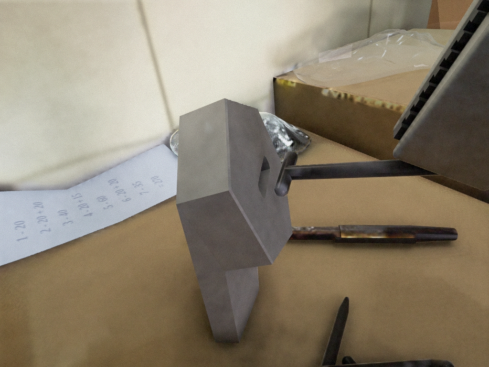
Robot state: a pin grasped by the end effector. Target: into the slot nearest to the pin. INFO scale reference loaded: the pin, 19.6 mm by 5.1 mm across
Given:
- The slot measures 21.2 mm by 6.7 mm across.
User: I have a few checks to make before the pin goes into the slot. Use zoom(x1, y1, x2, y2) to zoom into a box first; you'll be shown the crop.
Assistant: zoom(200, 20, 450, 270)
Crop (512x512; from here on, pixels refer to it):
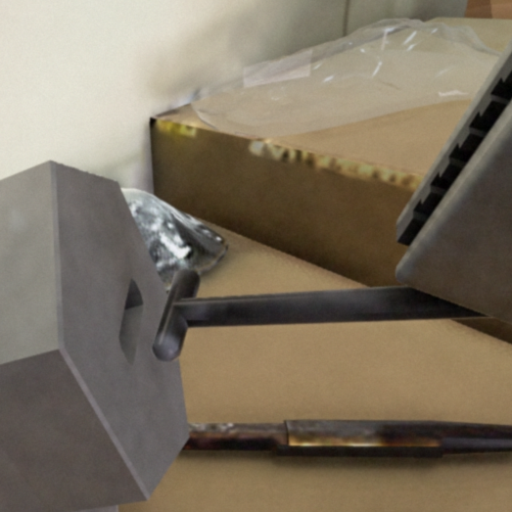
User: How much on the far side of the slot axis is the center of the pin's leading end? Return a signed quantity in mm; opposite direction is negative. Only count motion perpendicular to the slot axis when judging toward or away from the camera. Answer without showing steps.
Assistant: -3.4
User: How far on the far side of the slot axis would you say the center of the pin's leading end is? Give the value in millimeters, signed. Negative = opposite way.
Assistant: -3.4
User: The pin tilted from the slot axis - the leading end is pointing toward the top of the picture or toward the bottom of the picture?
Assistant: Up
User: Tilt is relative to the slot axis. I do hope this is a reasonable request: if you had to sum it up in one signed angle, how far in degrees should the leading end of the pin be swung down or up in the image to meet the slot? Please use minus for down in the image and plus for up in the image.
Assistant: -12°
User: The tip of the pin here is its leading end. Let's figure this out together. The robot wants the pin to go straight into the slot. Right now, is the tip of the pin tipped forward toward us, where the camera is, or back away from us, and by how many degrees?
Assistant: Back away from us, 7 degrees.
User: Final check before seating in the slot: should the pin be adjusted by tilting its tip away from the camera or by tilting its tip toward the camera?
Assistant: It should be adjusted by tilting its tip 7° toward the camera.
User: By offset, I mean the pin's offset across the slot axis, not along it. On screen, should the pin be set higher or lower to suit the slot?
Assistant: higher
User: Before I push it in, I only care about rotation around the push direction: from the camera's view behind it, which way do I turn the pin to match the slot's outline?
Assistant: Clockwise
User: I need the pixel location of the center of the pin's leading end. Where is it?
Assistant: (164, 314)
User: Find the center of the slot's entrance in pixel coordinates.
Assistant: (132, 319)
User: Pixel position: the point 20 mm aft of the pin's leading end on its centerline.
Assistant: (283, 308)
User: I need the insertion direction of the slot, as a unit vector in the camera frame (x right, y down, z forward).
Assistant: [-0.90, 0.24, 0.37]
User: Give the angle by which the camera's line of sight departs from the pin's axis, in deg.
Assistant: 68
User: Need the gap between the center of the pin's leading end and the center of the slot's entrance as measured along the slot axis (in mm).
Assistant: 6.9
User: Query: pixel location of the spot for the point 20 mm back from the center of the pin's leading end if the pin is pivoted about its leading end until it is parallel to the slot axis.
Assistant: (282, 282)
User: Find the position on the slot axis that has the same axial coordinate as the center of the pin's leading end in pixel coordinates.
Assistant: (167, 309)
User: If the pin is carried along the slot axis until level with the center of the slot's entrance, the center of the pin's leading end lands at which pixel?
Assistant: (127, 324)
